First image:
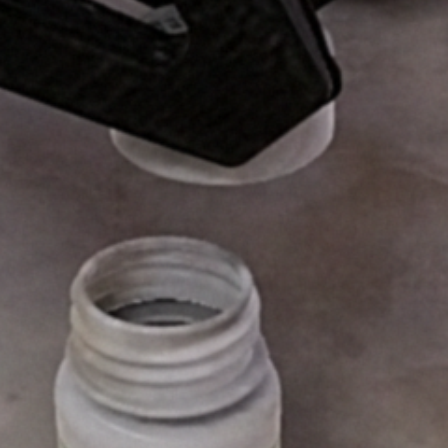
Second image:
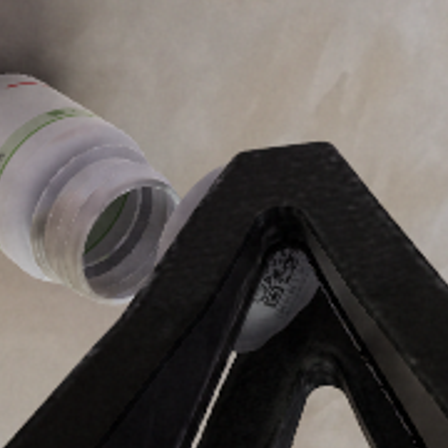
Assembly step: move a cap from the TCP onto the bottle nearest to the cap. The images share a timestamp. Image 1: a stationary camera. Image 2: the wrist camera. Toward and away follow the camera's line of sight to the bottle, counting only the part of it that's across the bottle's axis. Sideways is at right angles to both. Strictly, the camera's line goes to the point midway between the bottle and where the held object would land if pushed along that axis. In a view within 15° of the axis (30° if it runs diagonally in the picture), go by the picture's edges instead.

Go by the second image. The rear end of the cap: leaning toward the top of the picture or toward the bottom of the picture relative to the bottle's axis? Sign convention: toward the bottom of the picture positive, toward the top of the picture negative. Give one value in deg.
0.5

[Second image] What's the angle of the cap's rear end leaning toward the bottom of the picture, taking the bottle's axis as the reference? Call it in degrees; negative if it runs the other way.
0.5

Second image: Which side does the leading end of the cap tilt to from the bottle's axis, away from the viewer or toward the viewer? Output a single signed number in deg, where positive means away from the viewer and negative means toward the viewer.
-3.8

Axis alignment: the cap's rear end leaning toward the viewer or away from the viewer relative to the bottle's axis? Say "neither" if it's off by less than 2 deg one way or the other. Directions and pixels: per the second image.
away
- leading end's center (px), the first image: [219, 126]
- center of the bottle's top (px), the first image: [162, 281]
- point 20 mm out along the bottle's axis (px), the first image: [158, 139]
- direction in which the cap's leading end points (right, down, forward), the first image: [0.12, 0.83, 0.54]
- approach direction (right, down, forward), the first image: [0.11, 0.86, 0.49]
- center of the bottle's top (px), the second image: [133, 243]
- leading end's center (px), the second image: [221, 238]
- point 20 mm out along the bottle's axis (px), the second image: [208, 299]
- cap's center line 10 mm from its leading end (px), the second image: [266, 269]
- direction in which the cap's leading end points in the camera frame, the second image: [-0.67, -0.26, 0.70]
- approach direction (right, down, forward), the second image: [-0.64, -0.22, 0.74]
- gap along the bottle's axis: 18.6 mm
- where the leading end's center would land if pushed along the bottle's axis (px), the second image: [150, 191]
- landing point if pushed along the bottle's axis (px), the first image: [220, 257]
